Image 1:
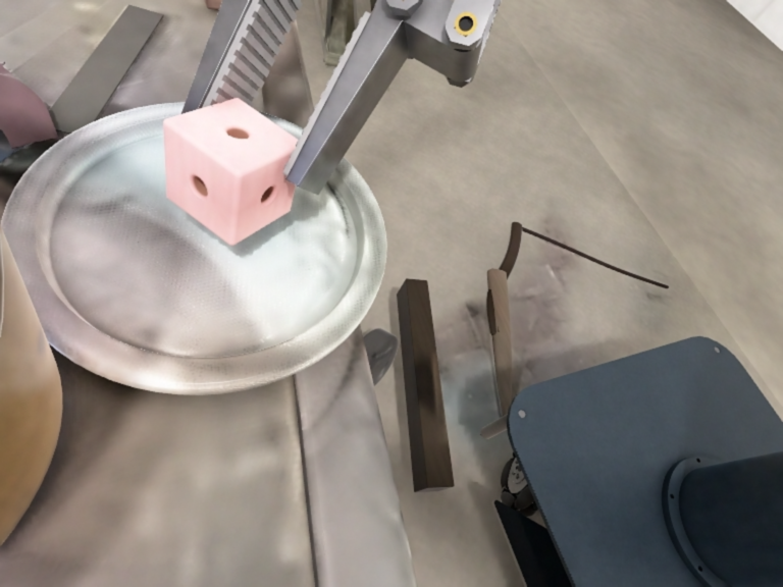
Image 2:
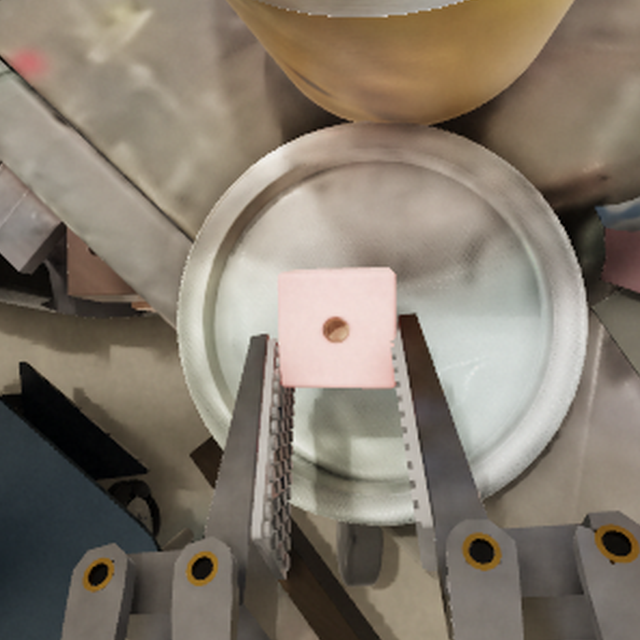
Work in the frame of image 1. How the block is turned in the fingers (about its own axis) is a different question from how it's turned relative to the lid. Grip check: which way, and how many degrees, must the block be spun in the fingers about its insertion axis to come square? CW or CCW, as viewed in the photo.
CCW 8°
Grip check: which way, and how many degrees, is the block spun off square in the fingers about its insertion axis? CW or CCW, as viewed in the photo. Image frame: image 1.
CW 8°
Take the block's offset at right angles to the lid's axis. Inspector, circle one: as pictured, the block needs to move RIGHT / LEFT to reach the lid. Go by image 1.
Left
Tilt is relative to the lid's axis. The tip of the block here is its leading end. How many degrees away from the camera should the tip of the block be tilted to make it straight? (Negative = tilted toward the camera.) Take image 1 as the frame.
8°
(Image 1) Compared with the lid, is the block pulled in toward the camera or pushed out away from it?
Pulled in
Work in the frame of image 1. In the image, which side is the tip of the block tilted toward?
Left
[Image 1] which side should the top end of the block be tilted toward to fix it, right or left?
left
